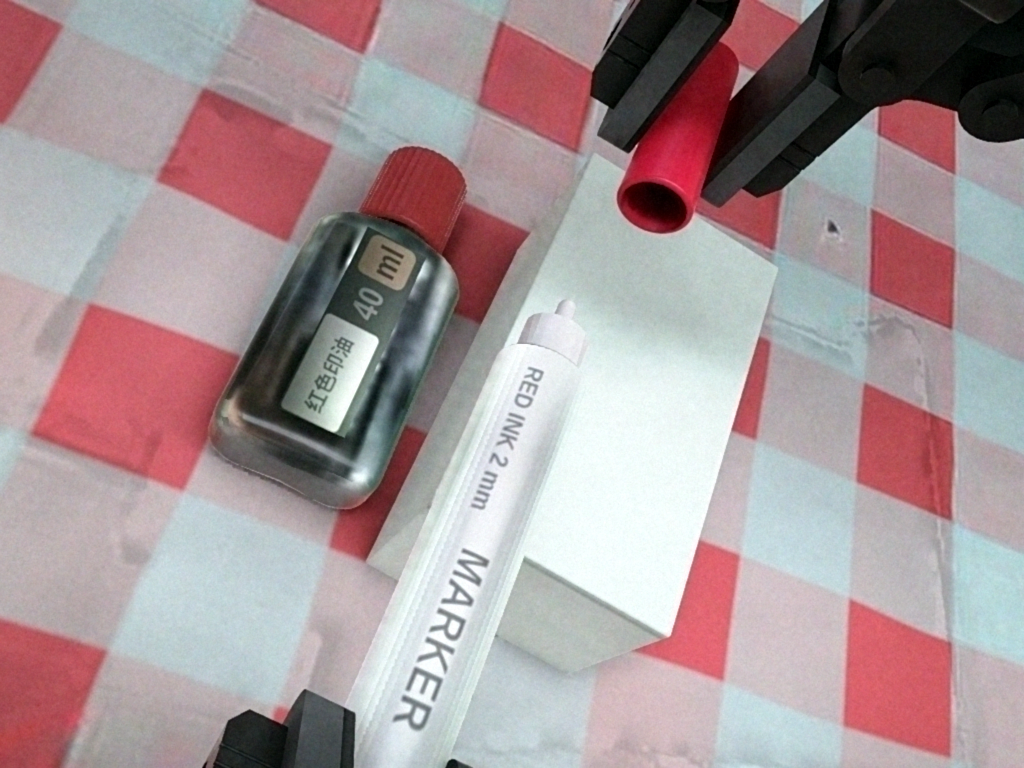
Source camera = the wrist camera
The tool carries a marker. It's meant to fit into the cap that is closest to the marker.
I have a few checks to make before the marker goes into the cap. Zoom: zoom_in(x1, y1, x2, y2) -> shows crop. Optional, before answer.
zoom_in(390, 140, 840, 590)
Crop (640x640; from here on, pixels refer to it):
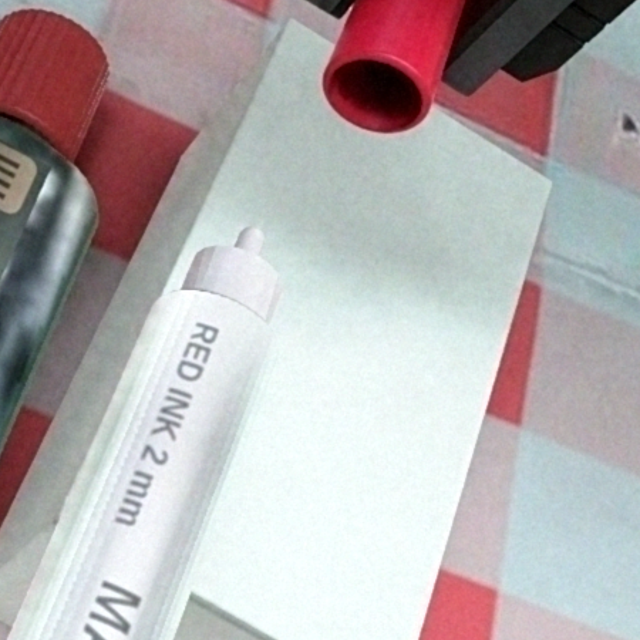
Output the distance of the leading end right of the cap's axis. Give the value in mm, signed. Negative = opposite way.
-7.3
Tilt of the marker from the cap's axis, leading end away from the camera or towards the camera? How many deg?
1° towards
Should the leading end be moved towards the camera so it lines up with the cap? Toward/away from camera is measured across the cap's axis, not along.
no
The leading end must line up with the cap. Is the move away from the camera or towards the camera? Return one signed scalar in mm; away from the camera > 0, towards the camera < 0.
1.9
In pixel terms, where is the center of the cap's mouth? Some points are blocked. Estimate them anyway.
(375, 96)
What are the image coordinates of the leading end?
(255, 229)
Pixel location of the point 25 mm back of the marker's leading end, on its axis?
(183, 409)
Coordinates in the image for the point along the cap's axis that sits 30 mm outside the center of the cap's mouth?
(304, 281)
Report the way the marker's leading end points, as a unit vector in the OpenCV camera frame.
[0.33, -0.79, 0.51]
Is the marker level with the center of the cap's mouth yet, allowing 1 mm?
no
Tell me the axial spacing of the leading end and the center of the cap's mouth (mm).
27.1
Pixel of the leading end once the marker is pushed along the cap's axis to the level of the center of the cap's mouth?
(323, 64)
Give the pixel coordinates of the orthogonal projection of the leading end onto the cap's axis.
(311, 262)
